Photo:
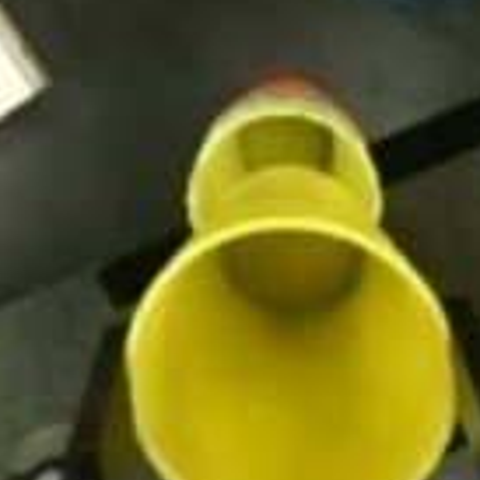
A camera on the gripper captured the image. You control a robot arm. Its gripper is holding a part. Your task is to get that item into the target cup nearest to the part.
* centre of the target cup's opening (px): (283, 202)
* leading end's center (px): (289, 241)
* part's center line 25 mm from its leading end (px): (289, 272)
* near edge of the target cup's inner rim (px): (285, 114)
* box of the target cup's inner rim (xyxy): [193, 114, 375, 288]
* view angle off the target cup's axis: 21°
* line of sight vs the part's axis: 22°

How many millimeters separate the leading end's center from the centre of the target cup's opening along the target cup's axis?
Can't tell exactly from this far: probably 18 to 48 mm. A closer look would help.
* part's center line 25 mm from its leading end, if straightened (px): (289, 274)
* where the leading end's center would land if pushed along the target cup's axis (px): (290, 202)

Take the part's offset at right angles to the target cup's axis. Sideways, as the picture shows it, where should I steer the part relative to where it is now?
Further left

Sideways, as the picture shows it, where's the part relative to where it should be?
Too far right

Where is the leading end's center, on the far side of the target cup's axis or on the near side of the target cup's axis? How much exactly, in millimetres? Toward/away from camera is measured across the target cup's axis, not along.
0.4 mm to the near side

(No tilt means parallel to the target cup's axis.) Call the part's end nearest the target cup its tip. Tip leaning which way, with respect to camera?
Away from the camera.

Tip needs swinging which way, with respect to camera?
Toward the camera.
